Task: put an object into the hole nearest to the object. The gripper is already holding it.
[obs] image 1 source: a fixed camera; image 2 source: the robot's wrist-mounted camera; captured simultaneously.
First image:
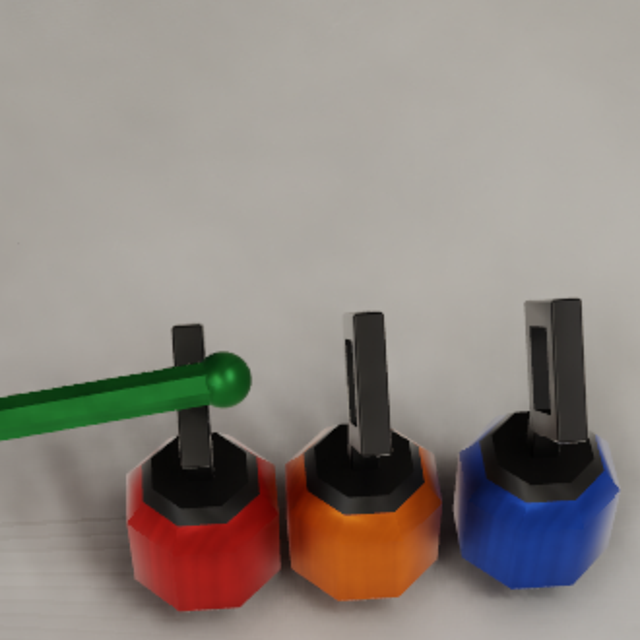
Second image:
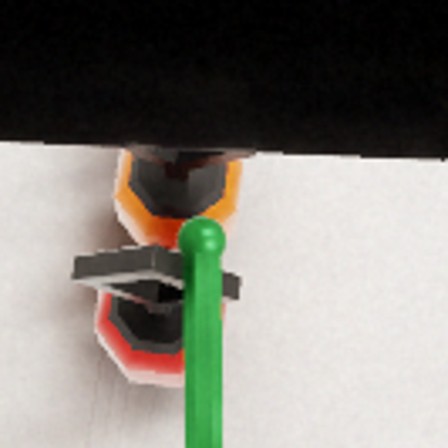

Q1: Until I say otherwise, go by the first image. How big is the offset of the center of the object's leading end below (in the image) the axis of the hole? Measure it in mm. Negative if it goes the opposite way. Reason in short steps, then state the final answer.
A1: Leading end at x=251, y=375, hole at x=351, y=382
Gap along the axis ≈ 10.0 mm
Pushed straight in, it lands at x=357, y=367
Its miss has a component of 14.3 px up in the image
Scale that way ≈ 10.37 px/mm
Offset = 14.3 / 10.37 = 1.4 mm
Answer: -1.4
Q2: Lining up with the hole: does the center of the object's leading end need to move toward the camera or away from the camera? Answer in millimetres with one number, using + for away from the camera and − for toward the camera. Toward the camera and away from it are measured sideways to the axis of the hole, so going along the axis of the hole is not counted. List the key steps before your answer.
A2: The first image: leading end at x=251, y=375, hole at x=351, y=382
The second image: leading end at x=201, y=216, hole at x=175, y=147
Let g be the gap along the axis, d the offset away from the first image's camera, and s the offset downward in the first image
s ≈ -1.4 mm
In the first image it looks 9.3 mm out along the axis: 1.0 g + 0.08 d = 9.3
In the second image it looks 3.9 mm across the axis (right is positive): -0.62 d + 0.78 s = 3.9
Solving: g = 9.9 mm, d = -8.1 mm
Answer: +8.1
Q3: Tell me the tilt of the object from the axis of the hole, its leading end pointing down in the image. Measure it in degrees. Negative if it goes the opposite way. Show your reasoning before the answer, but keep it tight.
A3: Leading end at x=251, y=375
20 mm back along its center line: x=41, y=411
If it were straight, that would be at x=39, y=389
The difference has a component of 22.2 px down in the image
At about 10.67 px/mm, that's 22.2 / 10.67 = 2.1 mm
Its rear end leans asin(2.1 / 20) = 6° that way, so its leading end points up in the image
Answer: -6
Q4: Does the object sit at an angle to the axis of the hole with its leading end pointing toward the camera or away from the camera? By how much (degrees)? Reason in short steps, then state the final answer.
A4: Leading end at x=251, y=375
20 mm back along its center line: x=41, y=411
If it were straight, that would be at x=39, y=389
The difference has a component of 1.9 px toward the camera
At about 1.16 px/mm, that's 1.9 / 1.16 = 1.6 mm
Its rear end leans asin(1.6 / 20) = 5° that way, so its leading end points away from the camera
Answer: 5 deg away
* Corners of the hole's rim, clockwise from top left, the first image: x=345, y=339, x=352, y=340, x=357, y=428, x=350, y=422
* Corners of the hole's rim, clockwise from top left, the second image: x=124, y=141, x=173, y=128, x=226, y=153, x=175, y=163
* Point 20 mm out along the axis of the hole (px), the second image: x=151, y=315
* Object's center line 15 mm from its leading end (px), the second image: x=203, y=353
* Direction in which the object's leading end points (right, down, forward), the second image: [-0.01, -0.95, 0.32]
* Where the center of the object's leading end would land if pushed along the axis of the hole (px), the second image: x=212, y=130
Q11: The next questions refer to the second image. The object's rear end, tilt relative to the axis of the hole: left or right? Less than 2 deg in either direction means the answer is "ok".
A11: Right
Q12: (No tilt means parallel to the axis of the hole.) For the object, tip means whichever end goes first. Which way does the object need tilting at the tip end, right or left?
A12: Right
